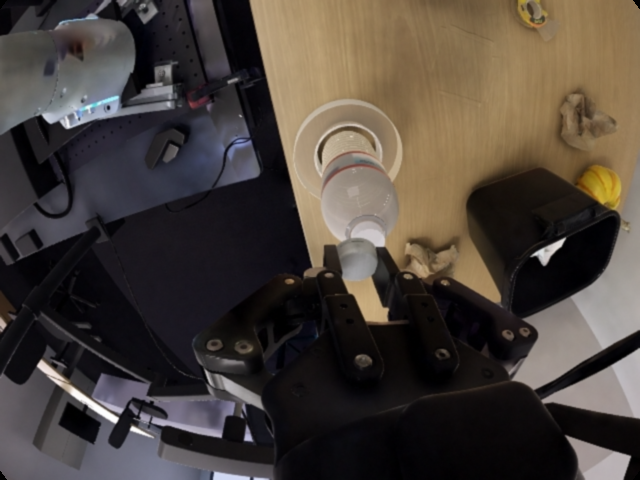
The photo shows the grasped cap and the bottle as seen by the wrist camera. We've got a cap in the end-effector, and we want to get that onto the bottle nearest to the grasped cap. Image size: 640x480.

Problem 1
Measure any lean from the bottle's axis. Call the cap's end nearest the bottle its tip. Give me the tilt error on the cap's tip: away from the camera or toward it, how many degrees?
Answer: Toward the camera, 5°

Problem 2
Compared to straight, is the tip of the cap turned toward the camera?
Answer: Yes

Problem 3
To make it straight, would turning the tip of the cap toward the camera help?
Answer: No

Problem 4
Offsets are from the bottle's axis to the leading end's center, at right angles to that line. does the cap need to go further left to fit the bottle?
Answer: no

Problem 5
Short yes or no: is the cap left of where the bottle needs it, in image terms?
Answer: Yes

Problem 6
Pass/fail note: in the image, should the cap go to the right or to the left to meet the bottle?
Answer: To the right
